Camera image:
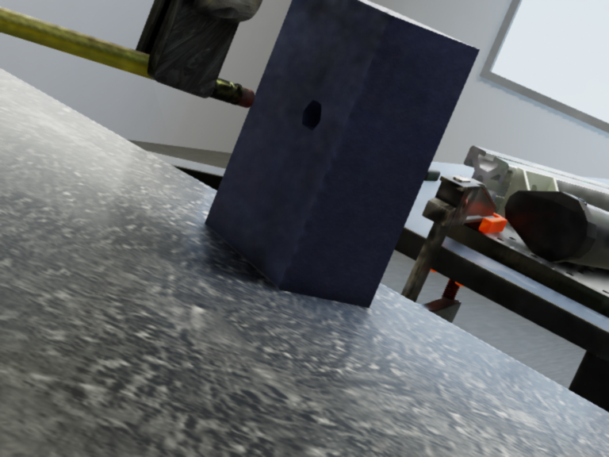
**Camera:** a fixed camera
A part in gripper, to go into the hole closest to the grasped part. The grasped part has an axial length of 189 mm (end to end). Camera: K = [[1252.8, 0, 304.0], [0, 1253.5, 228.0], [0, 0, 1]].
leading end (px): (250, 99)
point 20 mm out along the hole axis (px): (262, 100)
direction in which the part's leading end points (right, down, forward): [0.79, 0.20, 0.58]
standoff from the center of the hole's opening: 17.2 mm
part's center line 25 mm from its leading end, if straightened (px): (185, 79)
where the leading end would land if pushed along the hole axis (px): (292, 112)

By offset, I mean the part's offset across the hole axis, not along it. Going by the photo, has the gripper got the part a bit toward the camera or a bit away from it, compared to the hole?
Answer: A bit away from the camera, 11.4 mm.

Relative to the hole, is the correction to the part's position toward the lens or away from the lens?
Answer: Toward the lens
